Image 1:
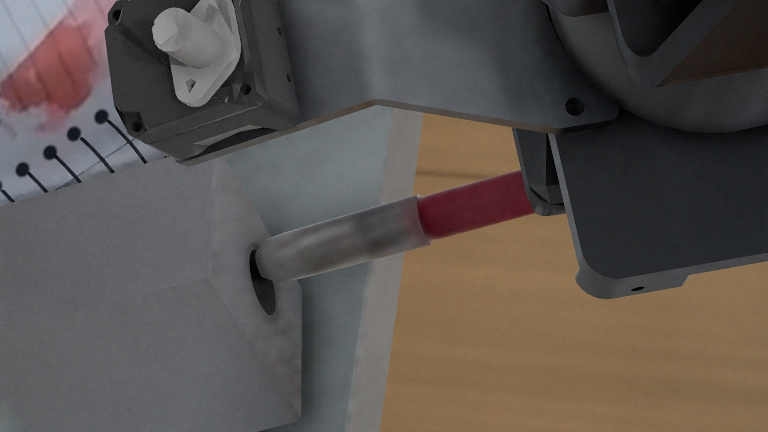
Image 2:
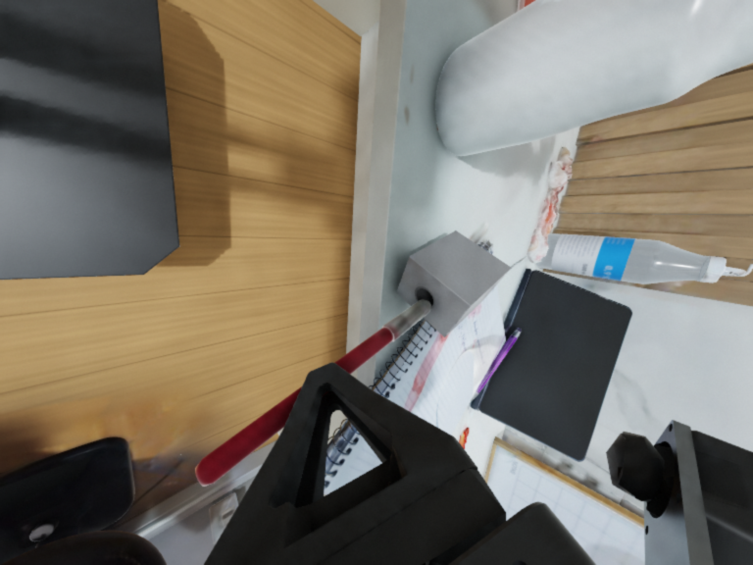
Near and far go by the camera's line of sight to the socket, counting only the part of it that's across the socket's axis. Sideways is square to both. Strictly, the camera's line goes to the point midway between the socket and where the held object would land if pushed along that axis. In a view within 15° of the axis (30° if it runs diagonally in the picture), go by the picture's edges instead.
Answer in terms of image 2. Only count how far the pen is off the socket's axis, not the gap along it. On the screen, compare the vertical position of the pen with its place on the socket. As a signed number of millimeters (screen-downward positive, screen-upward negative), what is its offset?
+4.7 mm
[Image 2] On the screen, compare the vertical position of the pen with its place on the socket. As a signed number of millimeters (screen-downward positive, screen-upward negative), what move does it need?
-4.7 mm
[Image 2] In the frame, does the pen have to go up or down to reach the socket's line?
It has to go up in the frame.
